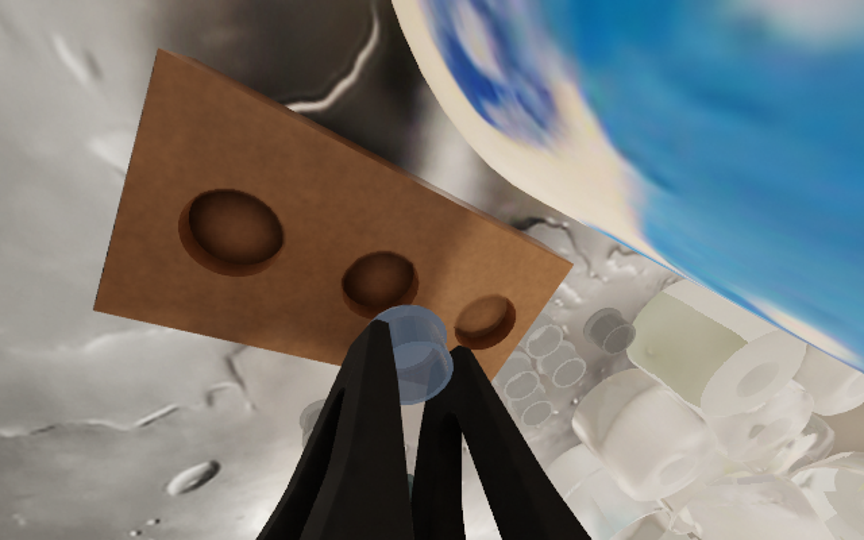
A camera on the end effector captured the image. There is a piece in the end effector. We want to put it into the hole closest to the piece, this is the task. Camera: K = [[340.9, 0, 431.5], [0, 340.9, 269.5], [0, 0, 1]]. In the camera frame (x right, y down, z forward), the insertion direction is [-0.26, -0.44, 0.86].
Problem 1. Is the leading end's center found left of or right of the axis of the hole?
right

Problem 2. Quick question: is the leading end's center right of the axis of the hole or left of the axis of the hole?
right

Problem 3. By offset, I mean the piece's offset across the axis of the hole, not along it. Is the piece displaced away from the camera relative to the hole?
Yes

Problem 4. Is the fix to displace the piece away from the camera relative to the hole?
No

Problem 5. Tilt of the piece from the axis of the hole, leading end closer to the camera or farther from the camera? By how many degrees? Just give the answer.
0°

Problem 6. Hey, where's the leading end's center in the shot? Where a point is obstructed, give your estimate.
(403, 340)

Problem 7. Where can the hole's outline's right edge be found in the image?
(418, 275)

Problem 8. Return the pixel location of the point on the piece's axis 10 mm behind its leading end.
(411, 365)

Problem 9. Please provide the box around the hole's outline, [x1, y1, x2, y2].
[340, 251, 418, 319]

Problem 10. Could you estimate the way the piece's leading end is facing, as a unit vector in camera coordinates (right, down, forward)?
[-0.25, -0.44, 0.87]

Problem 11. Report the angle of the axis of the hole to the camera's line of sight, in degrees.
30°

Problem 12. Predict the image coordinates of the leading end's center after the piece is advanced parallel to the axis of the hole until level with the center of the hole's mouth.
(389, 293)
